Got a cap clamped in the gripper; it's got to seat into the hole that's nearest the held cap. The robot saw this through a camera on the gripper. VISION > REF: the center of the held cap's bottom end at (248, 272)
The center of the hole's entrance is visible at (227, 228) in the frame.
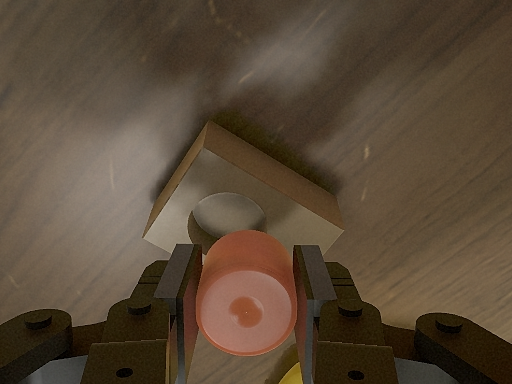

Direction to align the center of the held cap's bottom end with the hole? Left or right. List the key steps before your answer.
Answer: Leading end at (248, 272), hole at (227, 228)
Gap along the axis ≈ 30.0 mm
Pushed straight in, it lands at (249, 222)
Its miss has a component of 21.5 px right
Scale that way ≈ 2.87 px/mm
Offset = 21.5 / 2.87 = 7.5 mm
Answer: Left

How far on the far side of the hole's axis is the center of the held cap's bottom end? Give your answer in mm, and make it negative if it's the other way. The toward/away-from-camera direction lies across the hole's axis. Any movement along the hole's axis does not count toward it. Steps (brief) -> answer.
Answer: Leading end at (248, 272), hole at (227, 228)
Gap along the axis ≈ 30.0 mm
Pushed straight in, it lands at (249, 222)
Its miss has a component of 7.3 px toward the camera
Scale that way ≈ 2.48 px/mm
Offset = 7.3 / 2.48 = 2.9 mm
Answer: -2.9

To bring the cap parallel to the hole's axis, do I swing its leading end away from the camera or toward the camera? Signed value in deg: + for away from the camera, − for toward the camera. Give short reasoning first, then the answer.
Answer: Leading end at (248, 272)
20 mm back along its center line: (246, 303)
If it were straight, that would be at (247, 316)
The difference has a component of 11.7 px toward the camera
At about 2.99 px/mm, that's 11.7 / 2.99 = 3.9 mm
Its rear end leans asin(3.9 / 20) = 11° that way, so its leading end points away from the camera
Answer: -11

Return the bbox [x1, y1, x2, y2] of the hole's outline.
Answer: [187, 192, 267, 261]

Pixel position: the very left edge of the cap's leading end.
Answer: (202, 269)

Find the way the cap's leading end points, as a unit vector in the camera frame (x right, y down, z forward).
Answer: [0.01, -0.27, 0.96]
